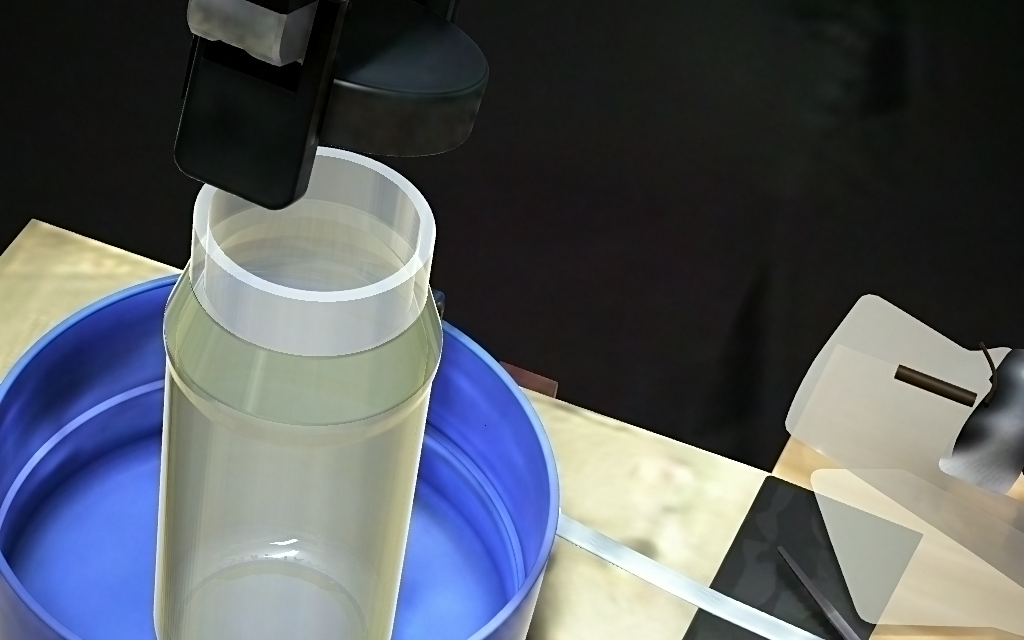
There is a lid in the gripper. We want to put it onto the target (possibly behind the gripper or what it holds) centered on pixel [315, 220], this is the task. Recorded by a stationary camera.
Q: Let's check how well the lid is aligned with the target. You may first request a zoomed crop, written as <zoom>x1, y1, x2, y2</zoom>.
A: <zoom>150, 0, 620, 470</zoom>
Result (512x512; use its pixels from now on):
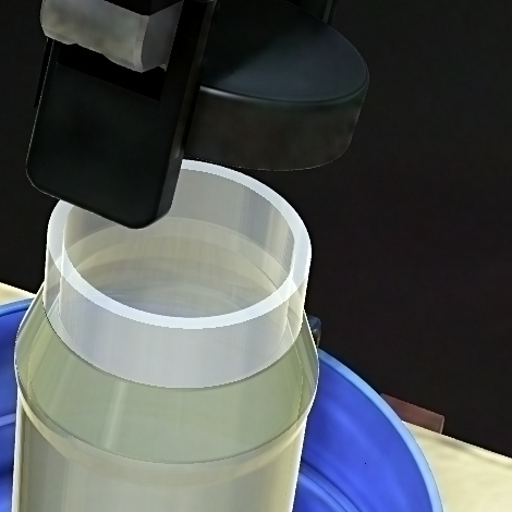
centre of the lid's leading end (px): (198, 94)
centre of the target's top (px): (180, 240)
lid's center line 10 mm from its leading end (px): (216, 37)
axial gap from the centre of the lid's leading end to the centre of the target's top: 10 mm
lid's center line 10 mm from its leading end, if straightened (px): (204, 42)
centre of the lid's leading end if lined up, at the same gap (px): (185, 191)
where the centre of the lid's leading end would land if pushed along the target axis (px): (193, 143)
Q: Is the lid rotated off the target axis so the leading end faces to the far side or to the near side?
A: near side
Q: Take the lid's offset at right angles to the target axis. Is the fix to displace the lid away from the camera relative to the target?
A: No
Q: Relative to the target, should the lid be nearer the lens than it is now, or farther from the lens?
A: Nearer
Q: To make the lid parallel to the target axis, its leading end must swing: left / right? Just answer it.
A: right
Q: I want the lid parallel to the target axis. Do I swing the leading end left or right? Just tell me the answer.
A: right
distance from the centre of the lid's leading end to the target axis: 25 mm
